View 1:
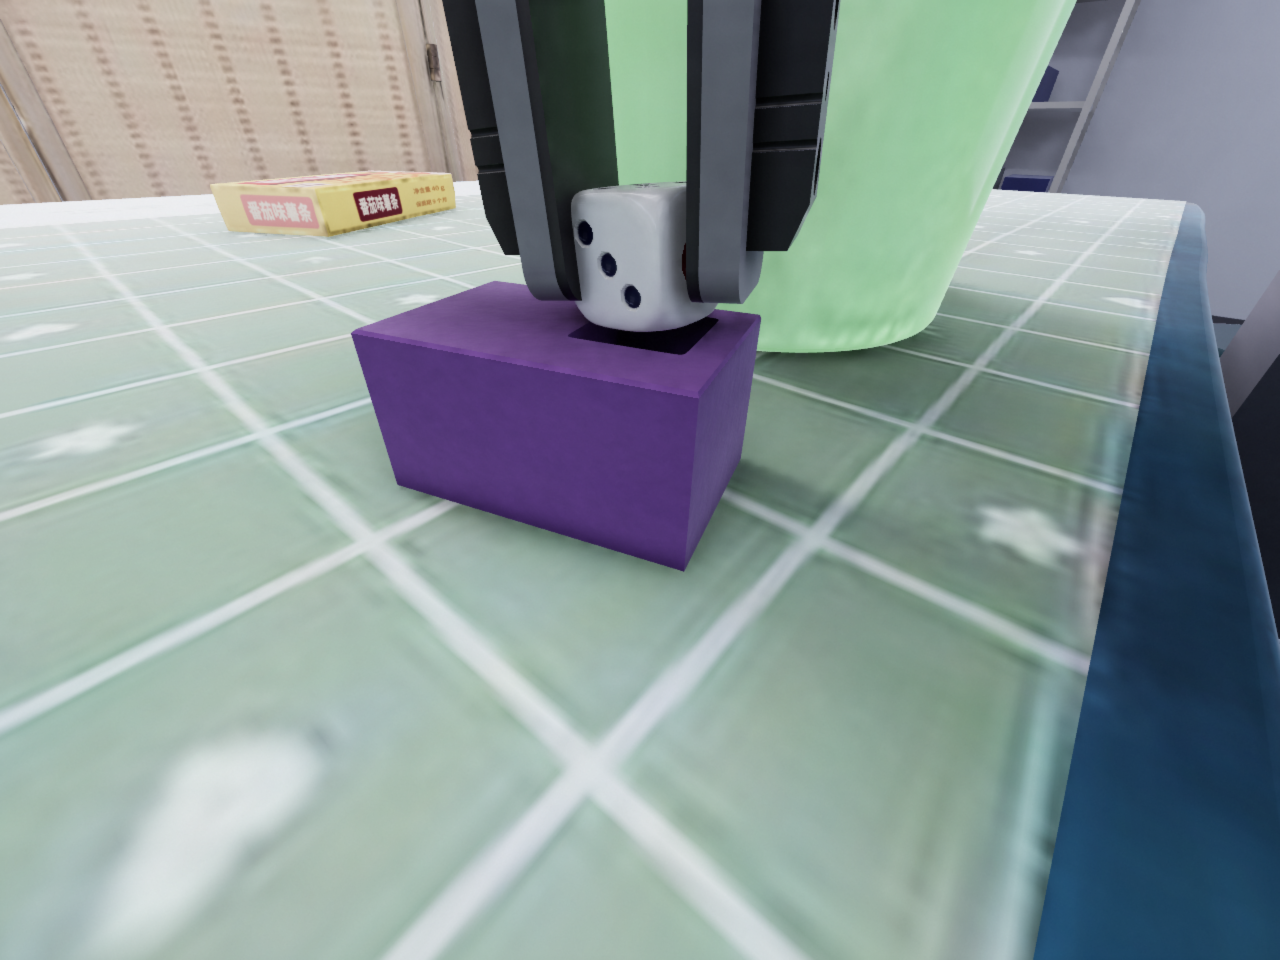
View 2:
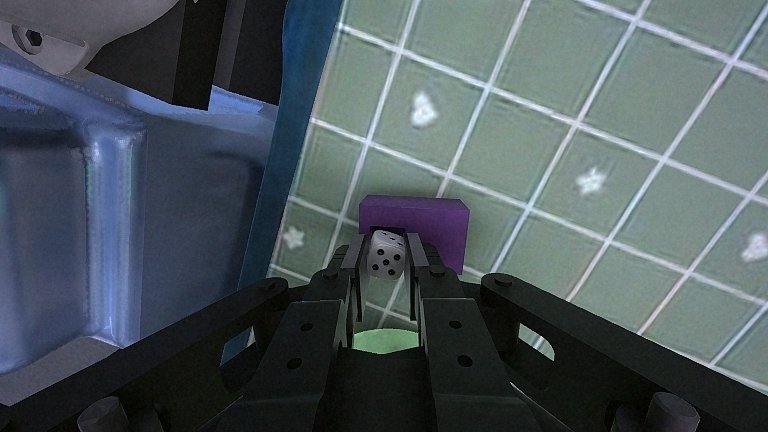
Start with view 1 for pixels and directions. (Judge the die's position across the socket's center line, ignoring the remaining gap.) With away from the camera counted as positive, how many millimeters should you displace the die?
-1.4 mm
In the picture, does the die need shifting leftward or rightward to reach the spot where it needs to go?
It needs shifting leftward.
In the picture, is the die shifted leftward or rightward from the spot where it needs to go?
It's shifted rightward.
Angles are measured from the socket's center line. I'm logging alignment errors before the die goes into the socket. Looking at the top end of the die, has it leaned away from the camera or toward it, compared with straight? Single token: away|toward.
away
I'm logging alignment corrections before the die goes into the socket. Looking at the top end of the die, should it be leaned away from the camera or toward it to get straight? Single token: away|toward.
toward
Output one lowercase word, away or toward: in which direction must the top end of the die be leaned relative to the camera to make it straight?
toward
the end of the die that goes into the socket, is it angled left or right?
right
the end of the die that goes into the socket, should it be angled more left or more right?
left
